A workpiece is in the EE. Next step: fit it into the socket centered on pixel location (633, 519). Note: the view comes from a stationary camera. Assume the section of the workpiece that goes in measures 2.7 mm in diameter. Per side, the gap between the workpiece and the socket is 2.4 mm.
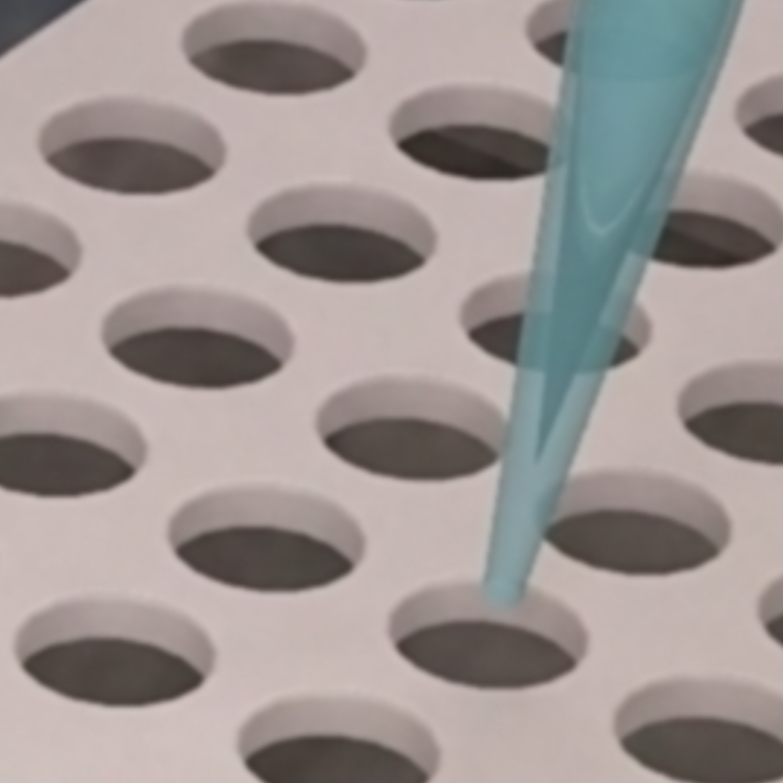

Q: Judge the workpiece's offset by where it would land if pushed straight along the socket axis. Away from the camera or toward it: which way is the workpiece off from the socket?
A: toward

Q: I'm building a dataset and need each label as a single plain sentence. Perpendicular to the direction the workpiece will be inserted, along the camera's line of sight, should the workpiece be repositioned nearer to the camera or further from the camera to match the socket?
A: It should be repositioned further from the camera.

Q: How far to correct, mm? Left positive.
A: -4.9 mm

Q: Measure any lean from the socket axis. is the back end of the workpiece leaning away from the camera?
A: no

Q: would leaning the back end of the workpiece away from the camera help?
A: yes

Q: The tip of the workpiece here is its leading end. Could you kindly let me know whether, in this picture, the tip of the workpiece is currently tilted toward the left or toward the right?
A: The tip is tilted toward the left.

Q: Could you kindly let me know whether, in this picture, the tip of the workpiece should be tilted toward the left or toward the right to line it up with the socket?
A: The tip should be tilted toward the right.
